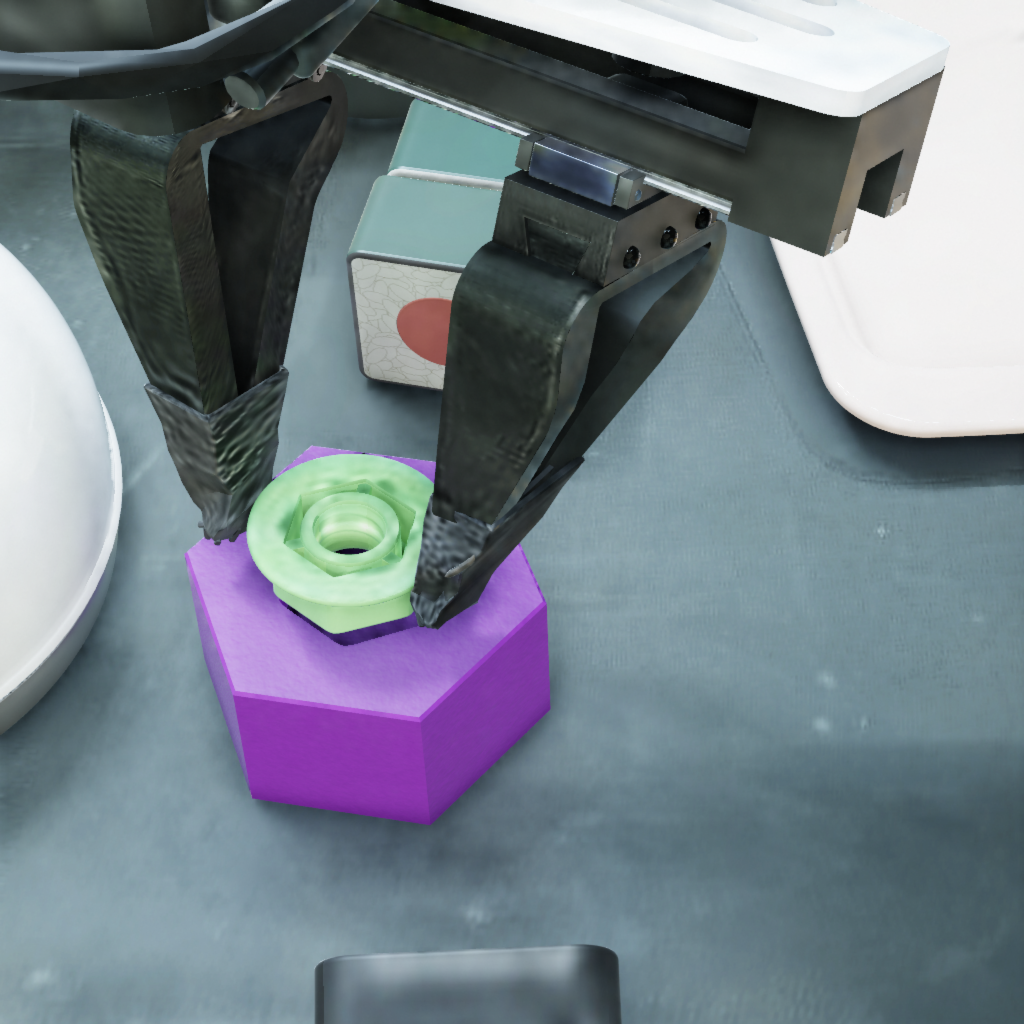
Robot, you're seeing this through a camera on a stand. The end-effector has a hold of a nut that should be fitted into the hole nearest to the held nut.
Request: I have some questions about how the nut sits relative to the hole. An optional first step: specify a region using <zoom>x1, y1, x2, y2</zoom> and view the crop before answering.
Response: <zoom>200, 430, 510, 740</zoom>
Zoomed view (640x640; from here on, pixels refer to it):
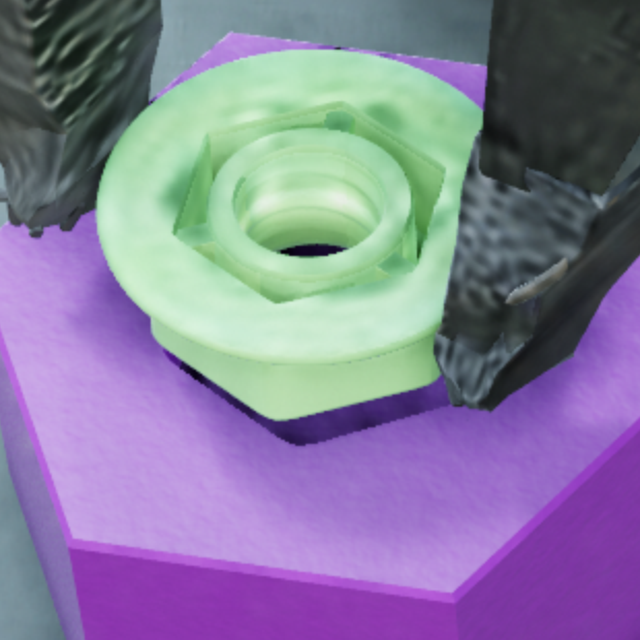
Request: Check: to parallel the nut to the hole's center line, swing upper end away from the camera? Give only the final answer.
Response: no
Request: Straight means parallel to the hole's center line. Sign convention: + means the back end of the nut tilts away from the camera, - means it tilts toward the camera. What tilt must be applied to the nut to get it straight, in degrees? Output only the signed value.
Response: -4.3
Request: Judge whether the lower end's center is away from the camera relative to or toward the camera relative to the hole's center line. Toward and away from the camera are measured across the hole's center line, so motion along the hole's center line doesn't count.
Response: toward
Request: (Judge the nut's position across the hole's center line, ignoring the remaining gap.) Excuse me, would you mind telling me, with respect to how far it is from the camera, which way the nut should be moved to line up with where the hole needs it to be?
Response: Farther from the camera
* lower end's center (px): (314, 303)
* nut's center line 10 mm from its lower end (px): (310, 220)
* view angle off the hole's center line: 38.1°
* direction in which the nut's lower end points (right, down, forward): [-0.01, 0.69, 0.72]
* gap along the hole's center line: 3.1 mm
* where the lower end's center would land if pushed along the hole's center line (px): (317, 326)
